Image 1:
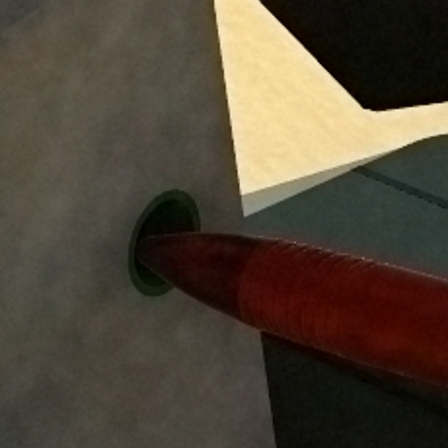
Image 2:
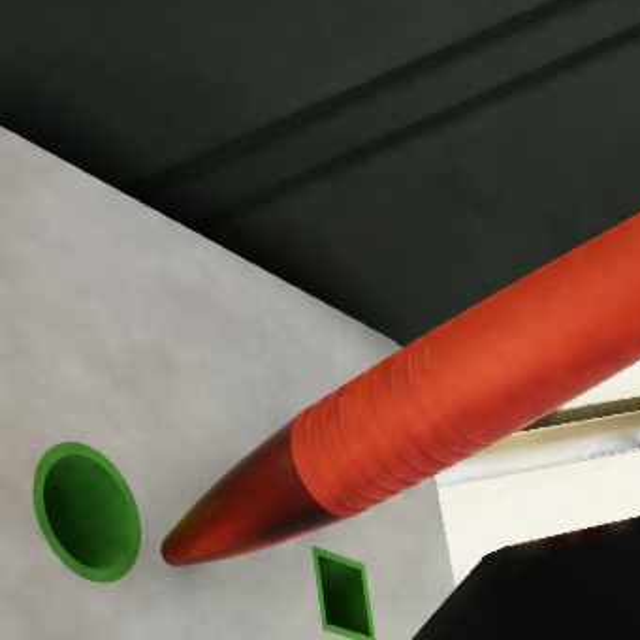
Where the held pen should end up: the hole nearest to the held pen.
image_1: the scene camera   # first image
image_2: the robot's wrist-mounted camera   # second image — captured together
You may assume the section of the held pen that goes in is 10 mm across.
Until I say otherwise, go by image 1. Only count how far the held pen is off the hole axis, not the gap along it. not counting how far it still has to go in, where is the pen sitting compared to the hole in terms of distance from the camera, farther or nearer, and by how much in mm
nearer, 8 mm
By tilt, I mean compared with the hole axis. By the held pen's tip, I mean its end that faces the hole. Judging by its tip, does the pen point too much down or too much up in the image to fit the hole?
down
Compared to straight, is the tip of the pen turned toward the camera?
Yes
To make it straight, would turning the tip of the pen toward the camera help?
No
